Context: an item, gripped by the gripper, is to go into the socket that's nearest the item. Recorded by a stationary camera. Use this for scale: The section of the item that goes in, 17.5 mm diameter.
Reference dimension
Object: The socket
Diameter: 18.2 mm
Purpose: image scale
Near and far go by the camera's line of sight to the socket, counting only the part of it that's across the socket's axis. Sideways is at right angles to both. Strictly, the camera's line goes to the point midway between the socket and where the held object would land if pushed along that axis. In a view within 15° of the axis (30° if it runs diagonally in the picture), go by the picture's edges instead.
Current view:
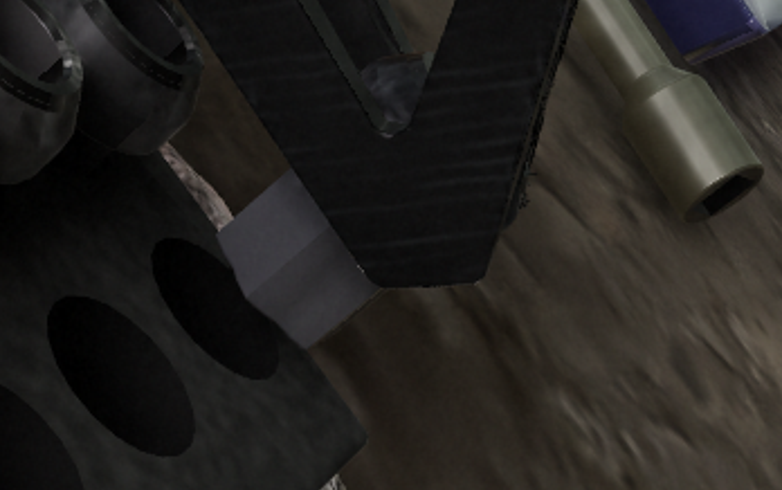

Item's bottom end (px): (271, 288)
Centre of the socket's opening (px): (215, 308)
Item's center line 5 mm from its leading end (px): (306, 259)
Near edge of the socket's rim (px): (184, 334)
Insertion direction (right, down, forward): [-0.69, 0.55, 0.46]
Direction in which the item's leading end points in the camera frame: [-0.71, 0.58, 0.39]
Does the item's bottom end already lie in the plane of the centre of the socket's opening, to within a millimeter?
No
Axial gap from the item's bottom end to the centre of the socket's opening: 5.6 mm
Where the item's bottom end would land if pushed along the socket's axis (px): (235, 319)
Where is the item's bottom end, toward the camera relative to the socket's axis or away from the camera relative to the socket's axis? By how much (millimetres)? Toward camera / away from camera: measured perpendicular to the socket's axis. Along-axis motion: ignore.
1.9 mm away
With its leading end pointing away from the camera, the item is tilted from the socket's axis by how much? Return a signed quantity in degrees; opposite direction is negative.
-4.6
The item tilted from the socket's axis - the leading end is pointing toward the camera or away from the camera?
Toward
